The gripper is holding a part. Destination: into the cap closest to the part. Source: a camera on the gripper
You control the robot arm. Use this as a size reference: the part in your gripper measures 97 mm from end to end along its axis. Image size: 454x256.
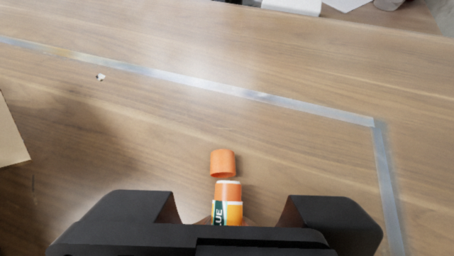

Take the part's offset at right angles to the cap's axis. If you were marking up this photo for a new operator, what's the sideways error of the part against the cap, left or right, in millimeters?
Right, 5.3 mm
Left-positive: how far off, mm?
-5.3 mm
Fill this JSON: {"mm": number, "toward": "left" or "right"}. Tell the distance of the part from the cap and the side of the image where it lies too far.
{"mm": 5.3, "toward": "right"}
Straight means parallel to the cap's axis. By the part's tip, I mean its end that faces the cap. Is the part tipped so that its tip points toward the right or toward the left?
Its tip points toward the right.
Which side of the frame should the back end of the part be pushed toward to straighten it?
Right
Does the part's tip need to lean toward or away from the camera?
It needs to lean away from the camera.
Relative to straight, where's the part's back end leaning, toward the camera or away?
It's leaning away from the camera.
